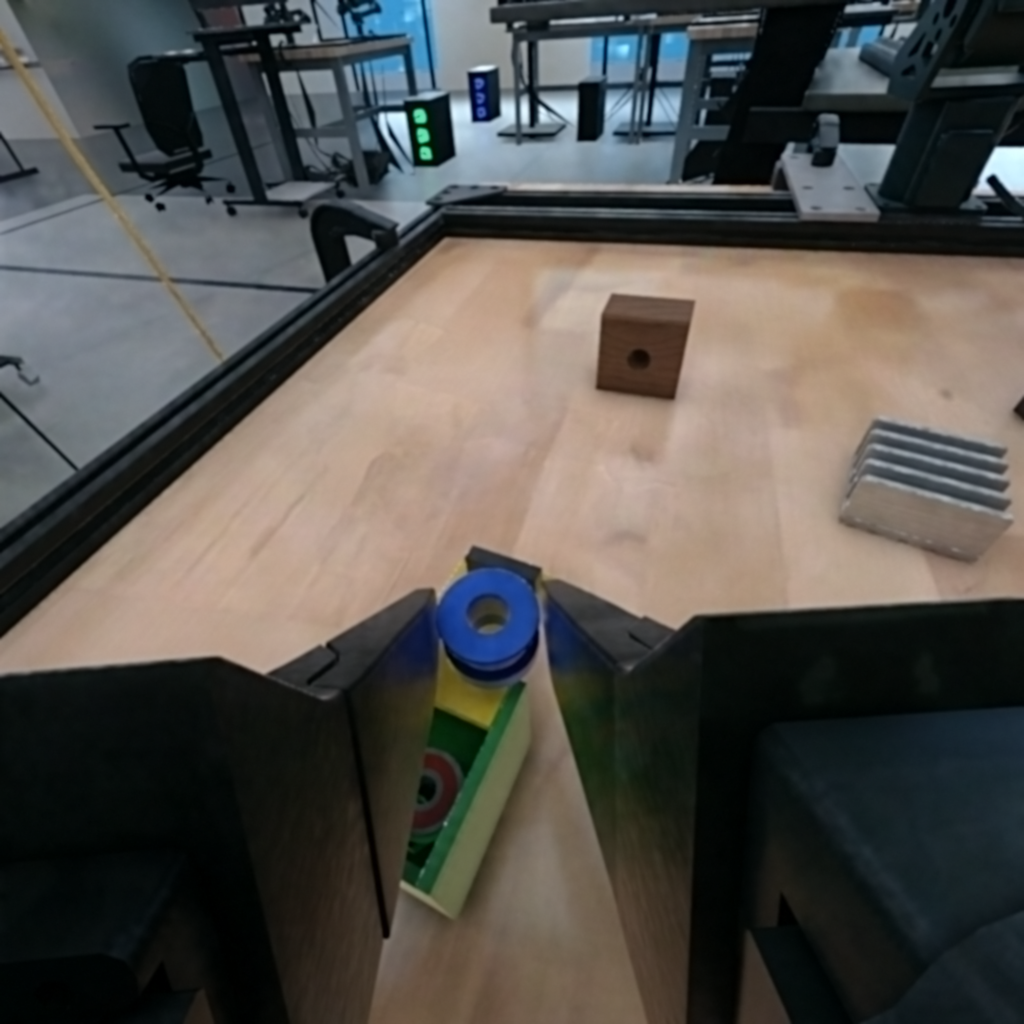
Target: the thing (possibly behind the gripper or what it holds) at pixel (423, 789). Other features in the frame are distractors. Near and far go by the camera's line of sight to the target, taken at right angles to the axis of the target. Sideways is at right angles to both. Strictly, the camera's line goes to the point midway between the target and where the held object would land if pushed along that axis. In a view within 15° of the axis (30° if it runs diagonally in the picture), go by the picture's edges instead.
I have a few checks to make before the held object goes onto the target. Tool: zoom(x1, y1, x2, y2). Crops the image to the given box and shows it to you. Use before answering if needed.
zoom(360, 560, 690, 890)
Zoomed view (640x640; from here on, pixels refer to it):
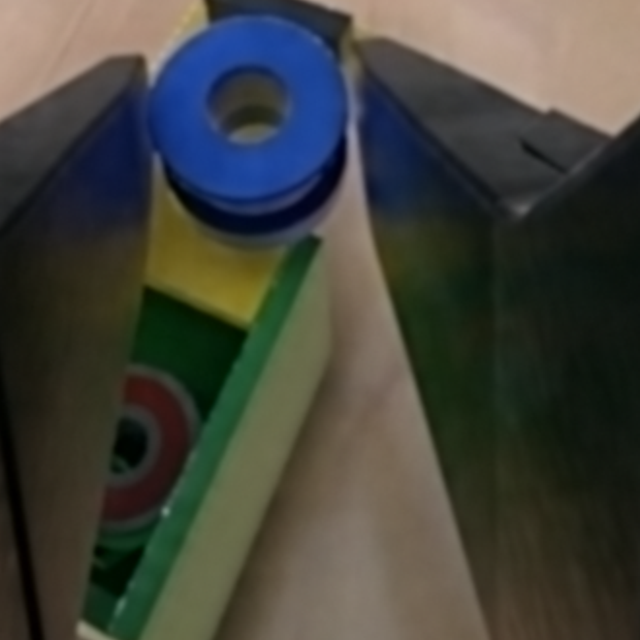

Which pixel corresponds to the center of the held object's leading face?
[257, 160]

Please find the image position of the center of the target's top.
[122, 444]

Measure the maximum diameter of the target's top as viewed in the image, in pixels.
178

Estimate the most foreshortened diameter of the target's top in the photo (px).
153

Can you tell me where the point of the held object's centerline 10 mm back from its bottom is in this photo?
[251, 120]

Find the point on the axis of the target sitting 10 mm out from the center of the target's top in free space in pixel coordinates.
[106, 417]

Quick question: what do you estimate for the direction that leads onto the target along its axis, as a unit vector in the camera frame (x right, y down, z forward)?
[0.05, 0.70, 0.71]

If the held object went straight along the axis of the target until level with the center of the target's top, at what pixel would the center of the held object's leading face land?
[276, 281]

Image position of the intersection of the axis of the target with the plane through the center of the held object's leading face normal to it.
[64, 345]

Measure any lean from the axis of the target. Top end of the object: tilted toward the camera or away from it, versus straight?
Toward

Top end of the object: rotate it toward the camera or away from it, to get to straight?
Away

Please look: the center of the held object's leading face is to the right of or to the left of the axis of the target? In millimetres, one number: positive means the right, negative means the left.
24.1

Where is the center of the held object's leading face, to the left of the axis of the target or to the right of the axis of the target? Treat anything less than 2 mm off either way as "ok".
right

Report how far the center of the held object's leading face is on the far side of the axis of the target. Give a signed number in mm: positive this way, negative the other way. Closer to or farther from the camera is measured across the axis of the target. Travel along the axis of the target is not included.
11.1

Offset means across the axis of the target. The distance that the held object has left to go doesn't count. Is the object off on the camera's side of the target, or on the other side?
the other side
